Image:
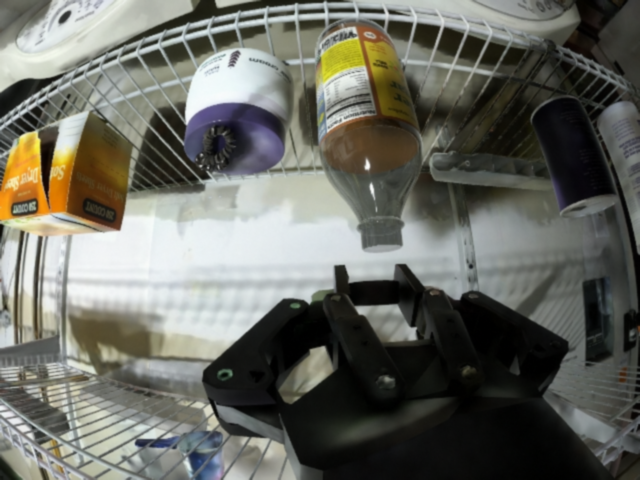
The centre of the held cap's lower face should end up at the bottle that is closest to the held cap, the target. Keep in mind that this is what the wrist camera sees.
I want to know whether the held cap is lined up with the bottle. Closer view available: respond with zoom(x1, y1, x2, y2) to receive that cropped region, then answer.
zoom(310, 230, 420, 340)
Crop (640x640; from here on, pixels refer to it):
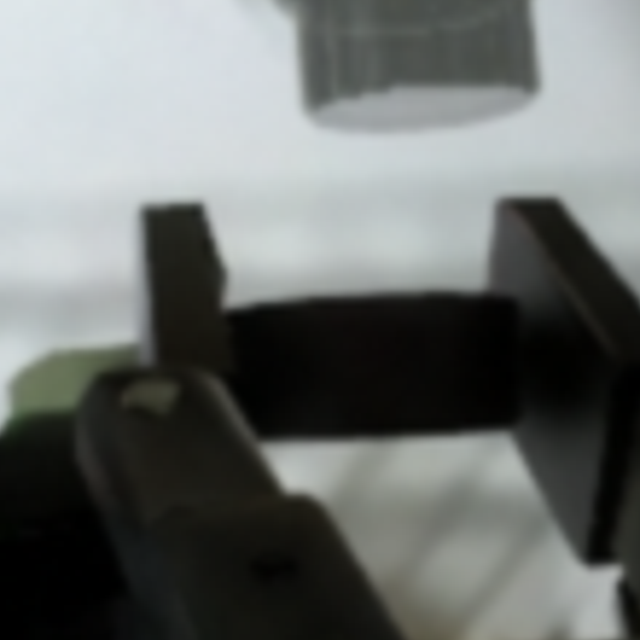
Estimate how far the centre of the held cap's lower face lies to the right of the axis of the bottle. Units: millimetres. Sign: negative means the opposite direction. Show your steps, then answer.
Leading end at [367, 309], bottle at [420, 112]
Gap along the axis ≈ 19.8 mm
Pushed straight on, it lands at [355, 113]
Its miss has a component of 65.1 px left
Scale that way ≈ 9.83 px/mm
Offset = 65.1 / 9.83 = 6.6 mm
Answer: -6.6
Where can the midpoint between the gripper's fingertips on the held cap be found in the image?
[346, 286]
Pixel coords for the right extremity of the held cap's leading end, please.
[519, 300]
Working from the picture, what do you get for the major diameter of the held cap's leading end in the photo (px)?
304 px
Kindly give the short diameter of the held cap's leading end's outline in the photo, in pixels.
30 px
